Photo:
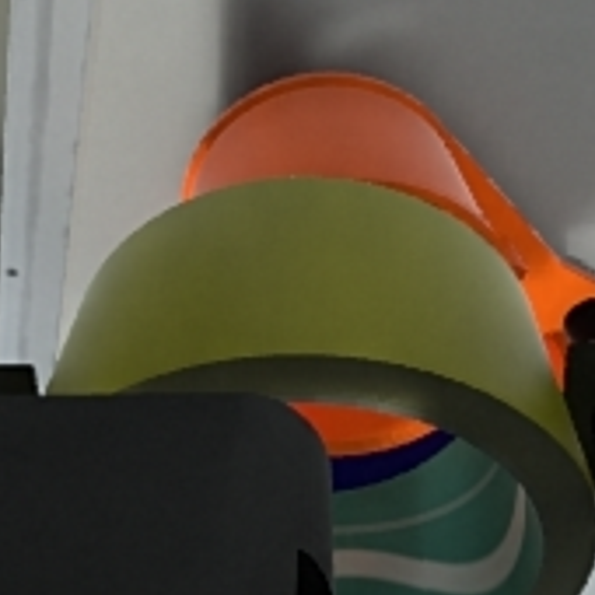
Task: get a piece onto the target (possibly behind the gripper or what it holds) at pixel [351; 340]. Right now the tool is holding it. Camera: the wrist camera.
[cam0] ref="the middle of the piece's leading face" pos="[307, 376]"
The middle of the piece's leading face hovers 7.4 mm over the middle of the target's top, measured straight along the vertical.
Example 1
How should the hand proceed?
Swing the piece's tail end 5° right, pivoting on its leading end. Shift the piece 1.0 cm right and 0.2 cm toward the camera. Then slide it straight on.
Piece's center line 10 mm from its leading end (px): [306, 411]
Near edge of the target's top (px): [330, 187]
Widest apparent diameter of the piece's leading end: 461 px
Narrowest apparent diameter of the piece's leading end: 343 px
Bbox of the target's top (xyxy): [177, 187, 519, 458]
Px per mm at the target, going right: 4.7
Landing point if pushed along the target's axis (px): [304, 353]
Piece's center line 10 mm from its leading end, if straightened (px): [311, 410]
